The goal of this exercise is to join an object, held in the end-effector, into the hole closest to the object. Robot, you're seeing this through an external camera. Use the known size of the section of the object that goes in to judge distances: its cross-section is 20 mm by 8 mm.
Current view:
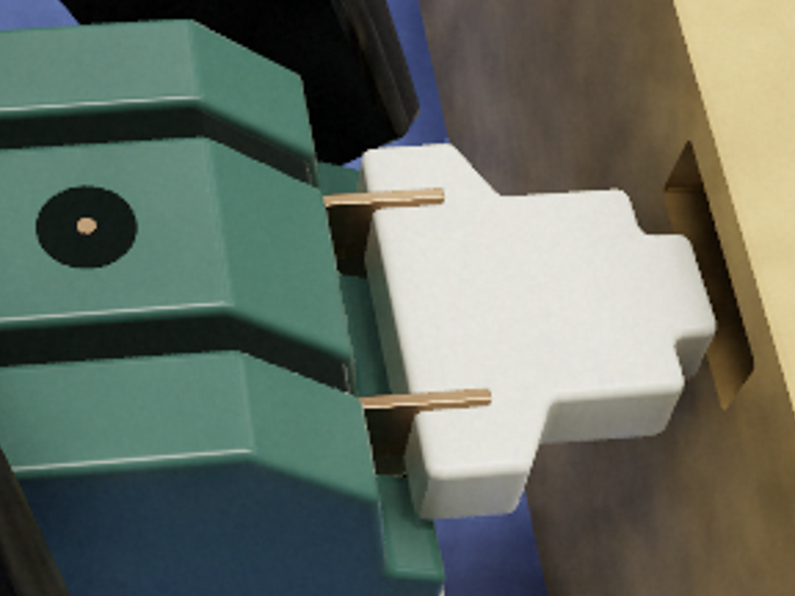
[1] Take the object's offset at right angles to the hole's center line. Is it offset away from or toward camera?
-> Away

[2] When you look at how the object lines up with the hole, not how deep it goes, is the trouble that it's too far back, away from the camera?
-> Yes

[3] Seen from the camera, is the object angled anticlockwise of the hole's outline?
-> Yes

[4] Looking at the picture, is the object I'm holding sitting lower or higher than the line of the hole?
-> lower

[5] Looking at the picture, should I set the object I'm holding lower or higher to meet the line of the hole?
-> higher

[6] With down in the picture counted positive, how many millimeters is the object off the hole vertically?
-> 2.6 mm
